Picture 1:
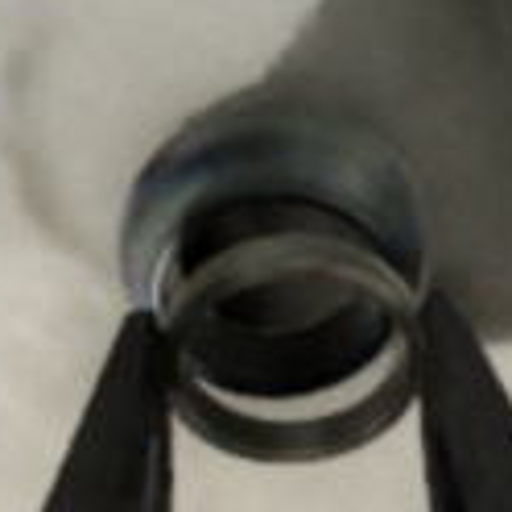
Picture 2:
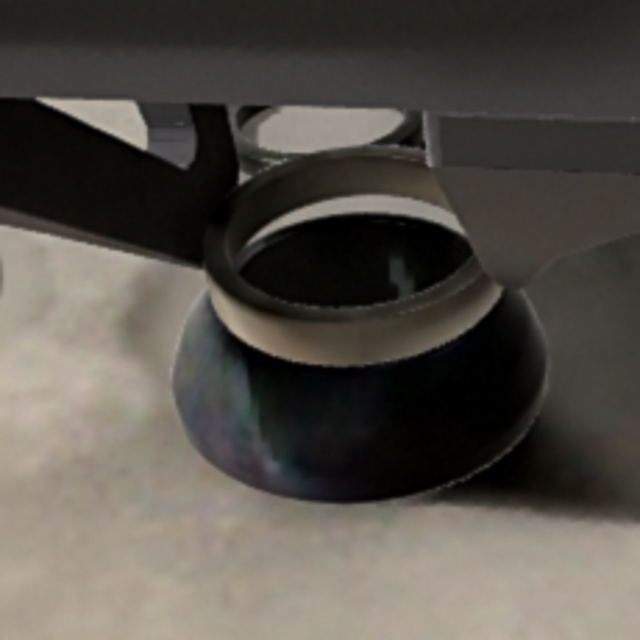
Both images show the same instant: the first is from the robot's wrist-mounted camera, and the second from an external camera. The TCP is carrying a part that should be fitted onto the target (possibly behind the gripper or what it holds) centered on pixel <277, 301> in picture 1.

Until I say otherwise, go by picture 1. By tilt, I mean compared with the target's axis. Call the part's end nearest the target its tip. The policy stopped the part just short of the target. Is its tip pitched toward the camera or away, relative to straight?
Its tip is pitched toward the camera.
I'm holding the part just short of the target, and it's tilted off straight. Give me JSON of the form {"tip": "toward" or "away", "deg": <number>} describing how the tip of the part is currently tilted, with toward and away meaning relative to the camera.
{"tip": "toward", "deg": 4}
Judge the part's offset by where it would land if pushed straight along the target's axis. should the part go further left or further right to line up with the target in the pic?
further left
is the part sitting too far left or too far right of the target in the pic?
too far right
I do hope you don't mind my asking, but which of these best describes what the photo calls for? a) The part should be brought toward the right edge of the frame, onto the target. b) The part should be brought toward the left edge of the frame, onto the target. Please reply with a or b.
b
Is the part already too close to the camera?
No
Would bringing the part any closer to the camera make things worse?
No
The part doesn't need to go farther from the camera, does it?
No, it doesn't.
